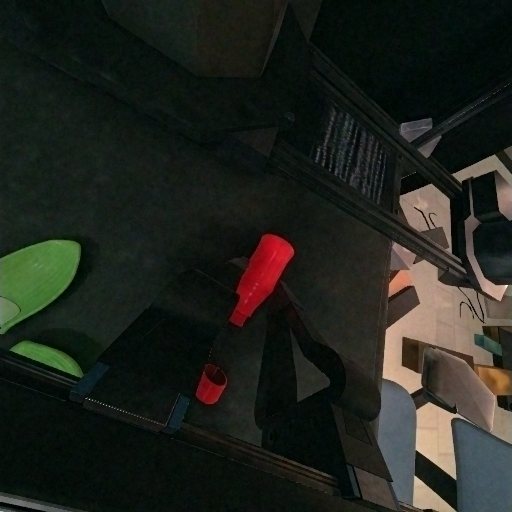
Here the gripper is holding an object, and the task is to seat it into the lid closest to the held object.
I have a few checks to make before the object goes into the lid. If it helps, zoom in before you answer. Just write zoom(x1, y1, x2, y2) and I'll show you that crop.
zoom(130, 260, 300, 430)
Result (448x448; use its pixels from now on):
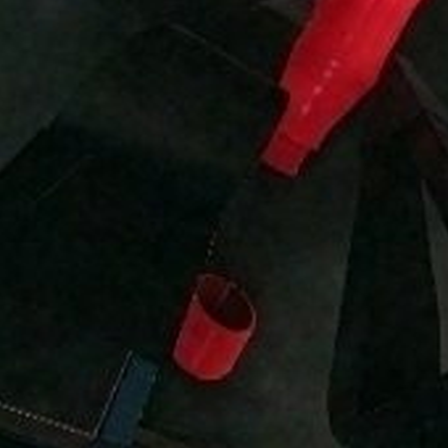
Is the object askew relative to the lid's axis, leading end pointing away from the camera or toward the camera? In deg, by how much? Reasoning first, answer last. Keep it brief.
If it were straight, the object would be seen about 77° from end-on
It's seen about 78° from end-on
Its tail end leans 78 - 77 = 1° away from the camera, so its leading end points toward the camera
Answer: Toward, 1°
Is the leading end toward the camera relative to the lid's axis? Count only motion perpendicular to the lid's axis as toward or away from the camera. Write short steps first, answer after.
Leading end at [272, 159], lid at [224, 302]
Gap along the axis ≈ 38.1 mm
Pushed straight in, it lands at [193, 288]
Its miss has a component of 8.4 px toward the camera
Scale that way ≈ 2.26 px/mm
Offset = 8.4 / 2.26 = 3.7 mm
Answer: Yes
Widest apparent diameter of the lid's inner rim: 65 px
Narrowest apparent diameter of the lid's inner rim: 38 px
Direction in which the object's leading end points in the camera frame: [-0.52, 0.83, -0.20]
